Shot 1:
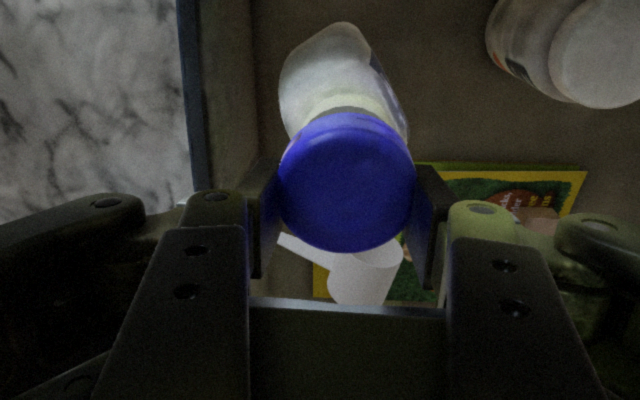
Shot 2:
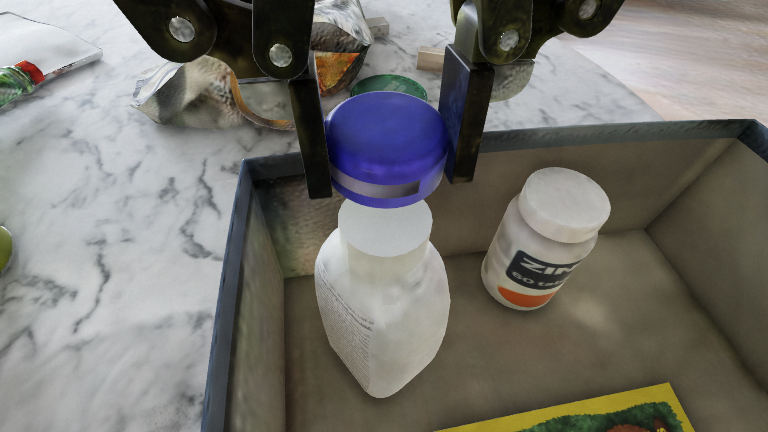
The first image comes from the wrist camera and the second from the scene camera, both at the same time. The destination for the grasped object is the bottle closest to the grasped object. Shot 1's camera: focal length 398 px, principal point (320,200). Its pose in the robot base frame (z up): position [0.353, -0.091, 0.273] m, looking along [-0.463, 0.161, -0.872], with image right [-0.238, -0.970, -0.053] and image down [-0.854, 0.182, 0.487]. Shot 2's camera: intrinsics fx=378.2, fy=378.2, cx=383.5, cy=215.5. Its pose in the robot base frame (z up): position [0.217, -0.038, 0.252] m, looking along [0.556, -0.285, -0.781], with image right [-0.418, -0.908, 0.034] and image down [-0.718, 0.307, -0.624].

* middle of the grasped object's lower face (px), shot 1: (345,173)
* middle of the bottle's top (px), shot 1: (346,154)
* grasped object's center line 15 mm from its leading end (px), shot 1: (346,197)
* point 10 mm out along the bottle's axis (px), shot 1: (346,165)
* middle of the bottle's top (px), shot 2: (385,217)
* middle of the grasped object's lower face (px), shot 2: (385,165)
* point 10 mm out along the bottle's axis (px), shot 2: (386,200)
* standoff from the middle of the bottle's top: 24.0 mm
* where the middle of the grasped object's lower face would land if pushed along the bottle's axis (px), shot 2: (382,210)
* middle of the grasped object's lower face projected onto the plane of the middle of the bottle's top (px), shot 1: (345,144)
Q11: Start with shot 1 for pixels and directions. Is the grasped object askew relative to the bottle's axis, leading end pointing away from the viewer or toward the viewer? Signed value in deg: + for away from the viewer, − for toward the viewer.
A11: -0.8
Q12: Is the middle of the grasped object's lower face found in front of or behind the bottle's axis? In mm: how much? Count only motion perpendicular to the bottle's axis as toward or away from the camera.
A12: in front, 3.7 mm
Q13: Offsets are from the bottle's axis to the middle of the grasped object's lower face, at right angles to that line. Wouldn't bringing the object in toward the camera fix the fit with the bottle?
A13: No
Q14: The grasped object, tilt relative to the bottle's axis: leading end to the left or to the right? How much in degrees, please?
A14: left, 0.1 degrees
